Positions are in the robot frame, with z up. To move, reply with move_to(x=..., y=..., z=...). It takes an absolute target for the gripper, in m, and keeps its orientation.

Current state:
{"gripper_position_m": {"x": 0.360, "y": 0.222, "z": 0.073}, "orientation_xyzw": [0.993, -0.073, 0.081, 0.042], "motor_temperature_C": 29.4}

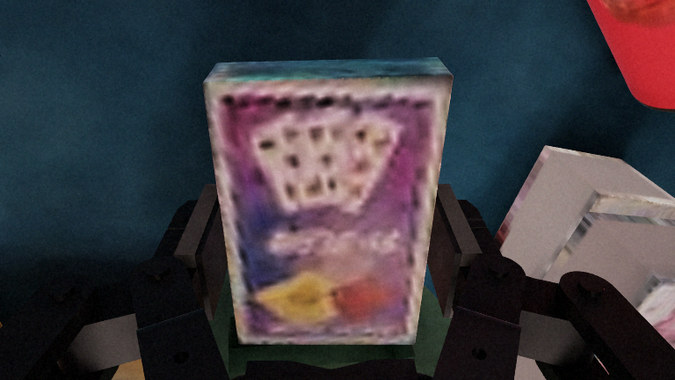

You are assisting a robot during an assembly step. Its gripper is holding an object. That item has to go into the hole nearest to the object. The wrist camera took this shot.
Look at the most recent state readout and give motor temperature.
29.4 C
